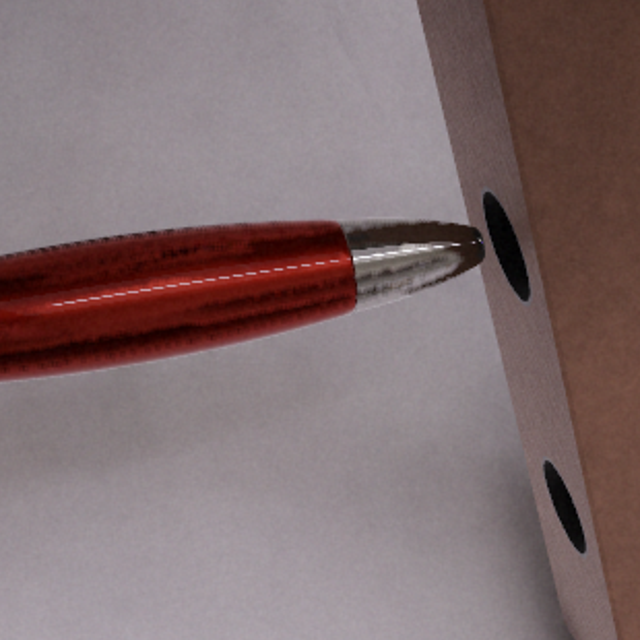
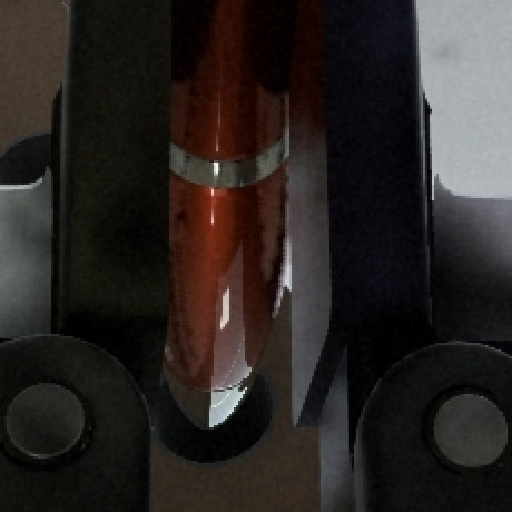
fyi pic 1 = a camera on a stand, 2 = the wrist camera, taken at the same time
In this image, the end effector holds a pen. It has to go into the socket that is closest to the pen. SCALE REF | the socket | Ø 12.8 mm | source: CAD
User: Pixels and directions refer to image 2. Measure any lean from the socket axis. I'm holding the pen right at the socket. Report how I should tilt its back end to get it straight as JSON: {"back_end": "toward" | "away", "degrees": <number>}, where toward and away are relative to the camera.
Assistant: {"back_end": "away", "degrees": 9}

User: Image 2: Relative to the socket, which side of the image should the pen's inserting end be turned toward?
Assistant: Right

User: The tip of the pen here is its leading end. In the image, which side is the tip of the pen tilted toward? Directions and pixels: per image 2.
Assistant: Left

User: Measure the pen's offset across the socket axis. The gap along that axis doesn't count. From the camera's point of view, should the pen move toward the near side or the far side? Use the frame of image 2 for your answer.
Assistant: Toward the far side.

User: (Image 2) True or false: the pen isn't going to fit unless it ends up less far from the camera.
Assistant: False

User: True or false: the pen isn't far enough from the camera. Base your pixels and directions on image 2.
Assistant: True
